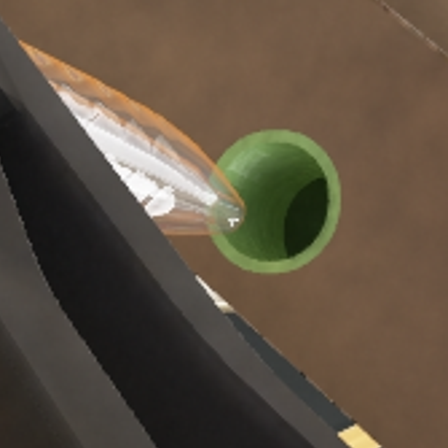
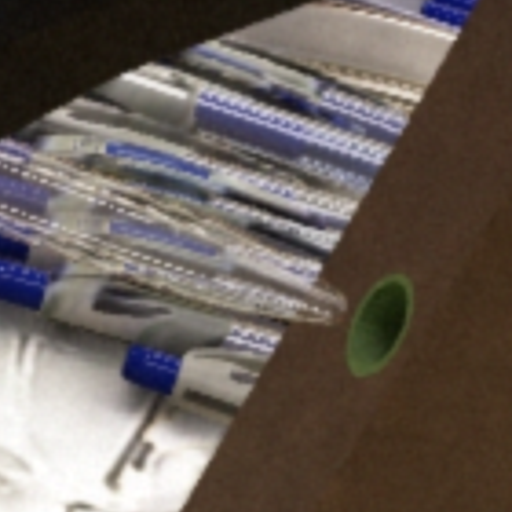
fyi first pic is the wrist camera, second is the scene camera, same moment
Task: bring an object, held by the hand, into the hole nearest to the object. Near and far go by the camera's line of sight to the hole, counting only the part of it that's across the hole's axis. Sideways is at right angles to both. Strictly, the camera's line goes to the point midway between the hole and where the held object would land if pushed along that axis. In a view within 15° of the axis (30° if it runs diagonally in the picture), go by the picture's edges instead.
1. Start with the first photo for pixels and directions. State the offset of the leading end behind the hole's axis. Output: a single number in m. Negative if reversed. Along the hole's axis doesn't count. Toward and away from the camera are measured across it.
0.0006
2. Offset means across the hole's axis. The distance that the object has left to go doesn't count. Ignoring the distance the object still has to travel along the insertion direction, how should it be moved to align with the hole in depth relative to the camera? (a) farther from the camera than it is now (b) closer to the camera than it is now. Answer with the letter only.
b
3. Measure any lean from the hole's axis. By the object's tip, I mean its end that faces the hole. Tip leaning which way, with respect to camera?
Toward the camera.
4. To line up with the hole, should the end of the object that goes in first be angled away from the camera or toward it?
away
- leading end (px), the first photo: [226, 212]
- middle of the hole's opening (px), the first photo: [272, 201]
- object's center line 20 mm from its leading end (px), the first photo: [114, 160]
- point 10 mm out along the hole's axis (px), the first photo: [230, 182]
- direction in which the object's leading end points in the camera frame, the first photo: [0.44, 0.30, 0.84]
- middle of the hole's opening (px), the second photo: [379, 324]
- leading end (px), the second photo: [338, 309]
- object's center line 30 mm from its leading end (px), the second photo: [95, 220]
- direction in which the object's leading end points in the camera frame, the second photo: [0.83, 0.21, 0.51]
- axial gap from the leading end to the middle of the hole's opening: 0.0068 m
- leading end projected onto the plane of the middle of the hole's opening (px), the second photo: [387, 333]
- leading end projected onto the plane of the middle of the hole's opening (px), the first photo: [254, 224]
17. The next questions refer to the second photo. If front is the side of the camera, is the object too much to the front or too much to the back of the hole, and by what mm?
Too much to the front, 2.4 mm.
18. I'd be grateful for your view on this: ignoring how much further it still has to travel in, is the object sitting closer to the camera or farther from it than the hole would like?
closer
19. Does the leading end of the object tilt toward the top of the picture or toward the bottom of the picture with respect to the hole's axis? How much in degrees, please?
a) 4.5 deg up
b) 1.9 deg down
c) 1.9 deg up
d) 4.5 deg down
a
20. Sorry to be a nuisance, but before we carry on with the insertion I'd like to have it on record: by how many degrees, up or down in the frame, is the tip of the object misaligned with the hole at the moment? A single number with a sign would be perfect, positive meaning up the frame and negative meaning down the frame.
+4.5°
